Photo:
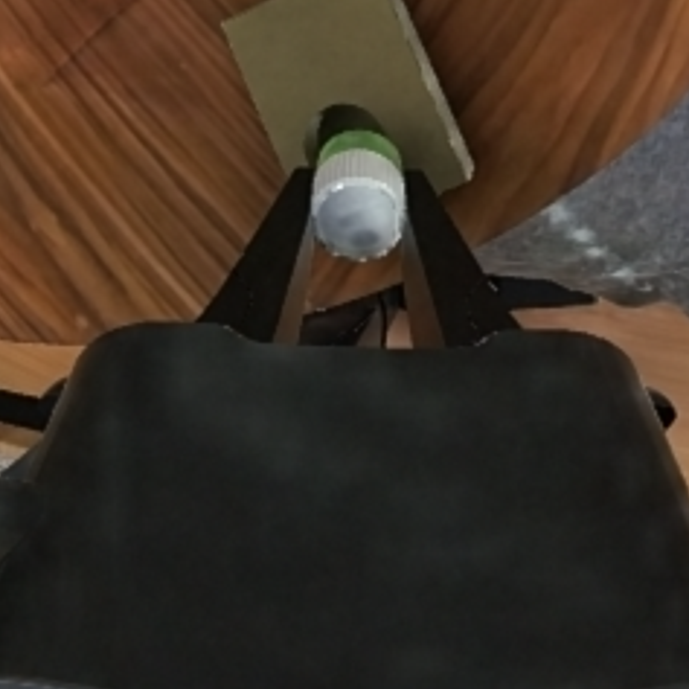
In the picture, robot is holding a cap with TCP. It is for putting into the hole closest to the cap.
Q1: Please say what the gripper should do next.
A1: Swing the cap's back end 10° left and 20° up in the image, pivoting on its leading end. Move the cap 6 mm left and 2 mm up in the image. Then slide it straight in.
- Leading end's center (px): (359, 167)
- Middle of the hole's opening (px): (345, 147)
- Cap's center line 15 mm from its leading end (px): (359, 206)
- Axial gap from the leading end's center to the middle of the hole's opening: 14 mm
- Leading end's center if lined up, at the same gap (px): (331, 158)
